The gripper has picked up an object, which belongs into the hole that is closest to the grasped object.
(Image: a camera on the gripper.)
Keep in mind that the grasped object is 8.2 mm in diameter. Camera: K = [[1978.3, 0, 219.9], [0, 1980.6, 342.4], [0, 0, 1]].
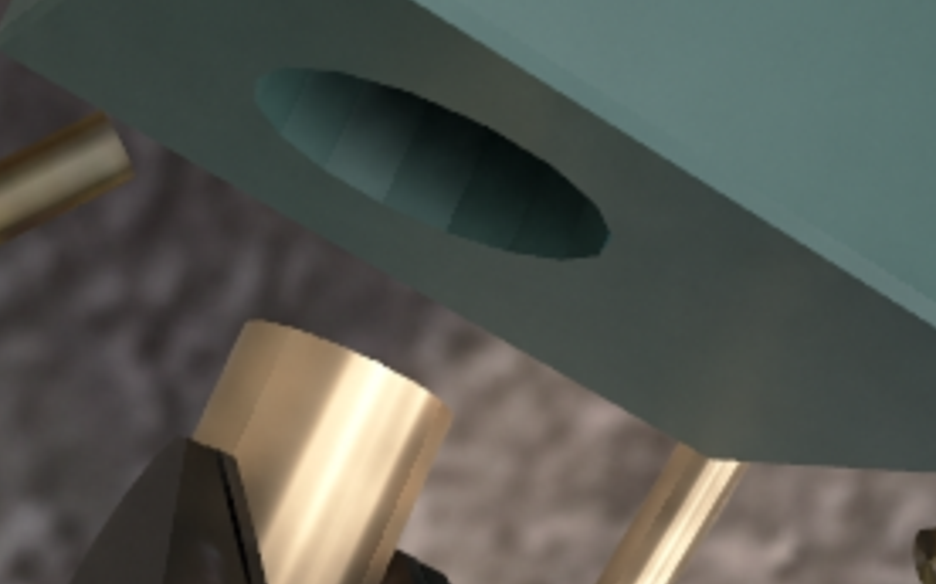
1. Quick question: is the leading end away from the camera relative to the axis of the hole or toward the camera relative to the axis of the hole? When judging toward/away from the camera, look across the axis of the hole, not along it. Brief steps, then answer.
Leading end at (348, 371), hole at (429, 168)
Gap along the axis ≈ 7.5 mm
Pushed straight in, it lands at (432, 191)
Its miss has a component of 19.5 px away from the camera
Scale that way ≈ 7.93 px/mm
Offset = 19.5 / 7.93 = 2.5 mm
=> Away

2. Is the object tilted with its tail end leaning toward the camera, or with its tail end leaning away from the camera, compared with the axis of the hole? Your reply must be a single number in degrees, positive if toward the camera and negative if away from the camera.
-1

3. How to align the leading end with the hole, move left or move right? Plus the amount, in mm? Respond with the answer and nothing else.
Left, 0.5 mm
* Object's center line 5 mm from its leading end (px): (292, 496)
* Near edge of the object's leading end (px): (357, 353)
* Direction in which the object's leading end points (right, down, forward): [0.42, -0.90, 0.15]
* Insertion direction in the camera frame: [0.43, -0.89, 0.17]
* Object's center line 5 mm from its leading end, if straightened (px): (291, 495)
